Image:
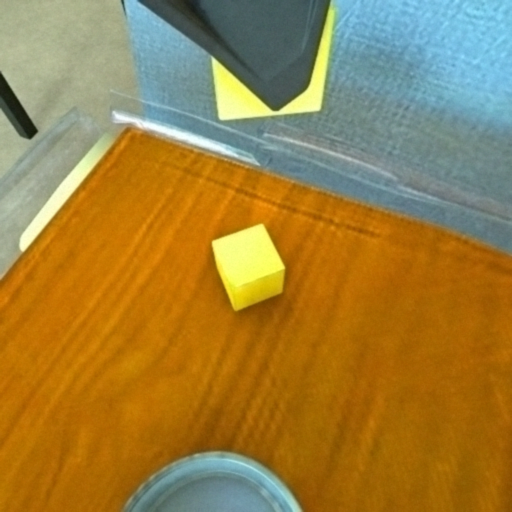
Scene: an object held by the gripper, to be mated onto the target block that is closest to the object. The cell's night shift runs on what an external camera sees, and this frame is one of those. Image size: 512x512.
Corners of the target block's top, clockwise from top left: [210, 240], [262, 222], [286, 268], [231, 289]
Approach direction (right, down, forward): [0.01, 0.49, 0.87]
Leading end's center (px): [264, 87]

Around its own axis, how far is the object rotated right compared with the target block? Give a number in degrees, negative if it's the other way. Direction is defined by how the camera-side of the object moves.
-15

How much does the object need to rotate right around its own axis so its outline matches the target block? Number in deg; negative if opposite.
15
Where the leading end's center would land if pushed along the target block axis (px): [263, 240]
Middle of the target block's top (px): [247, 254]

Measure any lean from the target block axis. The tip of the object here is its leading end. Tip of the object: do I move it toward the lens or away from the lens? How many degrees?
Away from the lens, 4°
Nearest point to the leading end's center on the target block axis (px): [238, 105]

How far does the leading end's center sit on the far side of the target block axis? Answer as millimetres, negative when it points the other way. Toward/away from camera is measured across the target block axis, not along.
8

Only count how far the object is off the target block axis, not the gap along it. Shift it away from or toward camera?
Toward
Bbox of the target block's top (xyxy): [210, 222, 286, 289]
